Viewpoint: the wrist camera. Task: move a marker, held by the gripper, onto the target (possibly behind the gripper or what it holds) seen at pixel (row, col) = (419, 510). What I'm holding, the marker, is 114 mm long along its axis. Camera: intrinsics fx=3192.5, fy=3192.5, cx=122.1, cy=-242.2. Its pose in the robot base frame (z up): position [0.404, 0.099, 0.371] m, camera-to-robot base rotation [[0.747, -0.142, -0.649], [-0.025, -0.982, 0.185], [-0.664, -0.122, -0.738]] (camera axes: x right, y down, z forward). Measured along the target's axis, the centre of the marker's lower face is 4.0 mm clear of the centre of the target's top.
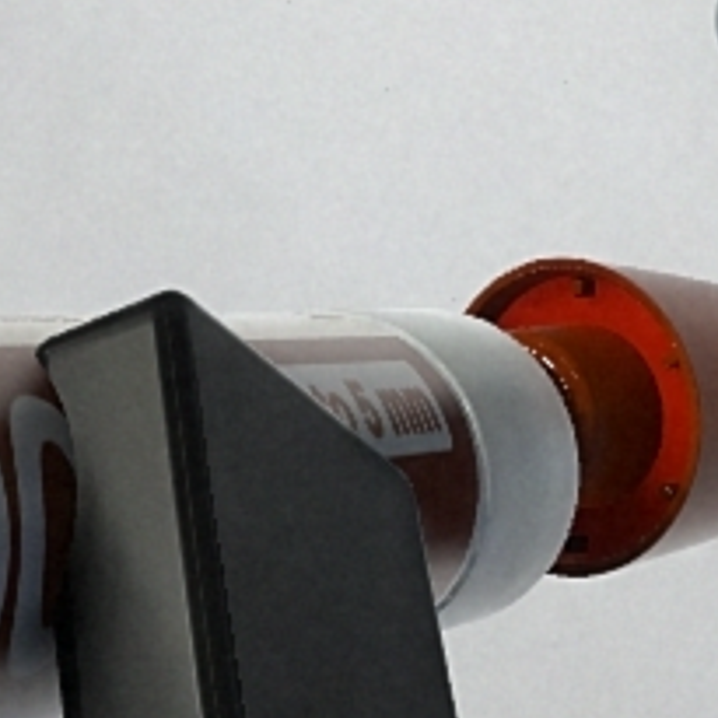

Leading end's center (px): (431,466)
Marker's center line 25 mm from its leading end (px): (267,487)
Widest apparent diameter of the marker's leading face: 319 px
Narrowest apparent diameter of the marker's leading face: 291 px
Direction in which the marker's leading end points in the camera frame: [0.42, 0.15, 0.89]
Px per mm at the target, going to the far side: 14.0
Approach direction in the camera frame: [0.66, 0.12, 0.74]
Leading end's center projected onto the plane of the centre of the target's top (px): (471,463)
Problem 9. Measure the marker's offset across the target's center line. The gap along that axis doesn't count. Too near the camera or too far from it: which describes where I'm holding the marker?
Too far from it.
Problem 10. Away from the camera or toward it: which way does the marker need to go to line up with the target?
toward
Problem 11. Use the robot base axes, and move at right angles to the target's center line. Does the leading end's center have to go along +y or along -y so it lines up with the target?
+y
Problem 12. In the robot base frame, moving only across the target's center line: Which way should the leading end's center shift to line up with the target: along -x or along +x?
+x
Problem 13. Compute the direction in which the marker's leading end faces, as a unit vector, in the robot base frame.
[-0.29, 0.00, -0.96]
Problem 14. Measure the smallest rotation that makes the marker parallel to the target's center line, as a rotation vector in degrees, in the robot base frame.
[0, -17, 0]
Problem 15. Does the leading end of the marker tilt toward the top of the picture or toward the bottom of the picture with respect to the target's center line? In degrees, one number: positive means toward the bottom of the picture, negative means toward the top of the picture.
-1
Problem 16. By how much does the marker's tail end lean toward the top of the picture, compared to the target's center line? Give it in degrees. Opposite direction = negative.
-1
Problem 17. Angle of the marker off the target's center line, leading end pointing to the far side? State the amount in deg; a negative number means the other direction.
+17
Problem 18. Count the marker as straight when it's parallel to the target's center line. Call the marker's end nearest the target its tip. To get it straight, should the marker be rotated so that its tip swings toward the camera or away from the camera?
Toward the camera
